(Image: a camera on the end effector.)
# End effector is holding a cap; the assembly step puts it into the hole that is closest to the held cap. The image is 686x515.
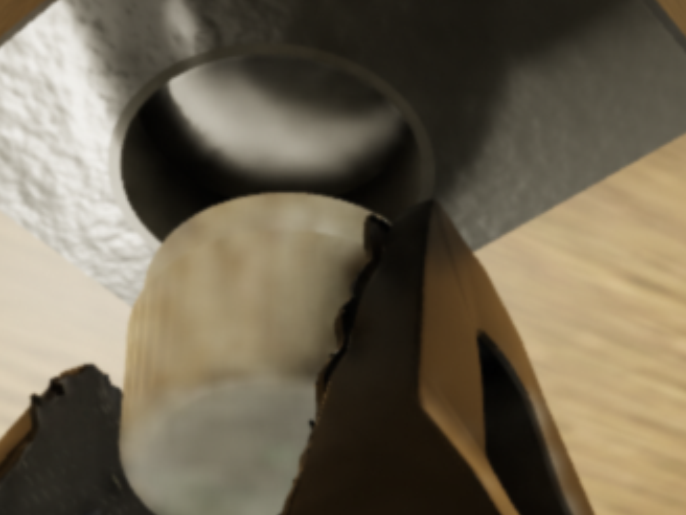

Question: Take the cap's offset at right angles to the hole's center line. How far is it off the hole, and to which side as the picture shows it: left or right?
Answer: 3 mm to the right
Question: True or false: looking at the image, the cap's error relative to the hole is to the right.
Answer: True
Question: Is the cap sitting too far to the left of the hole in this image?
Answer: No
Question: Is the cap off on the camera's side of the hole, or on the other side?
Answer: the other side
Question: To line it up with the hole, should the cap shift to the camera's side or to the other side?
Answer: the camera's side
